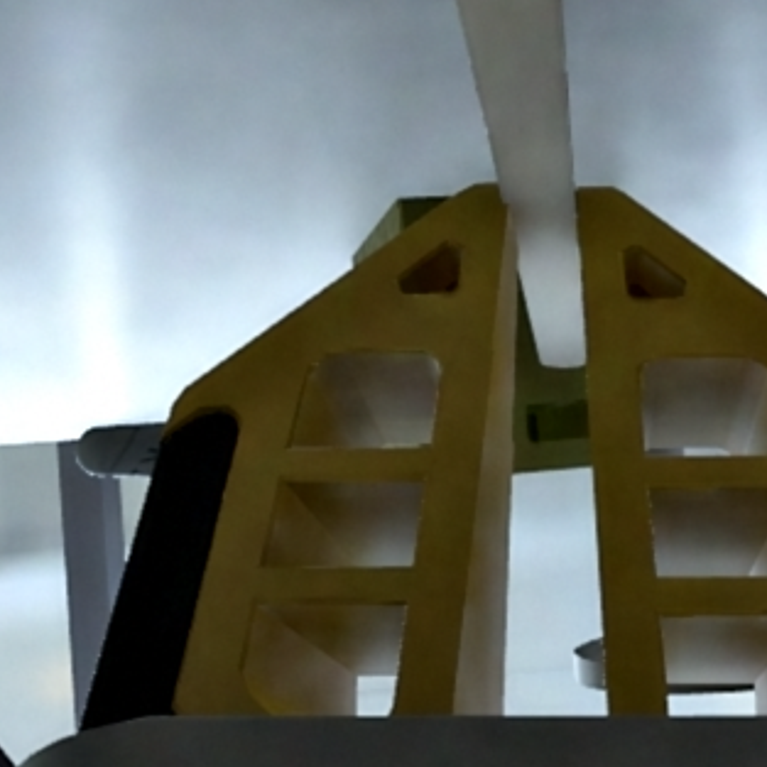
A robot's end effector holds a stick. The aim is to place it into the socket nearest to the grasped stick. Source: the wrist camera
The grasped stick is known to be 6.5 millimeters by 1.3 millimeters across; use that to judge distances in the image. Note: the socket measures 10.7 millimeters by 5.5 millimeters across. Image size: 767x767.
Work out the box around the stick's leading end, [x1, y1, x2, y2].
[544, 358, 583, 367]
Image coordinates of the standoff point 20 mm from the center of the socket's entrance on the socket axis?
(601, 413)
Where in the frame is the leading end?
(563, 362)
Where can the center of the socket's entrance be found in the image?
(562, 420)
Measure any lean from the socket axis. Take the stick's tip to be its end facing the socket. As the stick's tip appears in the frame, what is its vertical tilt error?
Tip tilted down
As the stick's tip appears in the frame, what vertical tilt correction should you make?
Tip tilted up
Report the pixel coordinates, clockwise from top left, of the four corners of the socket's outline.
(525, 404), (595, 399), (599, 436), (528, 442)
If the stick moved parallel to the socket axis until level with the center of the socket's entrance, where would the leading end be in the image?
(558, 364)
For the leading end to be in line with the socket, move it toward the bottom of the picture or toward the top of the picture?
down
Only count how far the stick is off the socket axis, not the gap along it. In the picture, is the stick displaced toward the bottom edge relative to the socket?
No
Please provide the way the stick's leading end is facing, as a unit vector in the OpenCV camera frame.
[0.04, 0.20, 0.98]
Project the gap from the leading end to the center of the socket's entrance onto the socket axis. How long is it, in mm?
2.9 mm
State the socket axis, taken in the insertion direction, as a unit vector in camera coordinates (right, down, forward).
[-0.25, 0.10, 0.96]
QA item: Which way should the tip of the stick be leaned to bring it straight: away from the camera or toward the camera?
The tip should be leaned 15° toward the camera.
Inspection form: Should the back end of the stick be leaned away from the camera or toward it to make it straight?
The back end should be leaned 15° away from the camera.
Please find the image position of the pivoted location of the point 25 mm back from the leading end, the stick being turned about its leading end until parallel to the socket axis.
(615, 345)
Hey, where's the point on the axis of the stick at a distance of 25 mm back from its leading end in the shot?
(558, 327)
